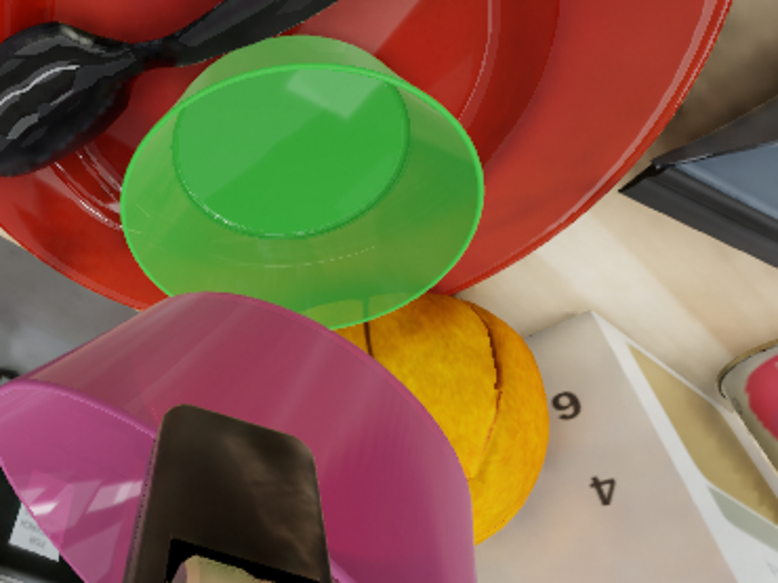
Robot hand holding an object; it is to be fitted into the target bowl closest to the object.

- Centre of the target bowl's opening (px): (289, 228)
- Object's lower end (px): (274, 429)
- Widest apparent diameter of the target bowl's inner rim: 351 px
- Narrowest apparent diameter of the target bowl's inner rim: 256 px
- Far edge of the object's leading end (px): (268, 516)
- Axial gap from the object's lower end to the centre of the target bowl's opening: 66.8 mm
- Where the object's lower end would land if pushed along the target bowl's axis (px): (271, 256)

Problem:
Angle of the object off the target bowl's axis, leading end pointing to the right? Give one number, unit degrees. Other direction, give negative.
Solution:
26

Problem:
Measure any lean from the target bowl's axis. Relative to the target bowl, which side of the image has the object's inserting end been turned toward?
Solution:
Right

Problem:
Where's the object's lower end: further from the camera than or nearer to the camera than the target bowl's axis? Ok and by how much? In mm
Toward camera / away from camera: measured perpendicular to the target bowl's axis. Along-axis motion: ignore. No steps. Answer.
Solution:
Further, 13.7 mm

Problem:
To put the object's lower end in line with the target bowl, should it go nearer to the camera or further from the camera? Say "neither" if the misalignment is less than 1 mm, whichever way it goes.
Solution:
Nearer

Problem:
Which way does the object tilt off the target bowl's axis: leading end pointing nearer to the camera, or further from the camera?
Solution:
Further

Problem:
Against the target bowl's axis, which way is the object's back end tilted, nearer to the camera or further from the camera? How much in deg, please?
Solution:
Nearer, 11°
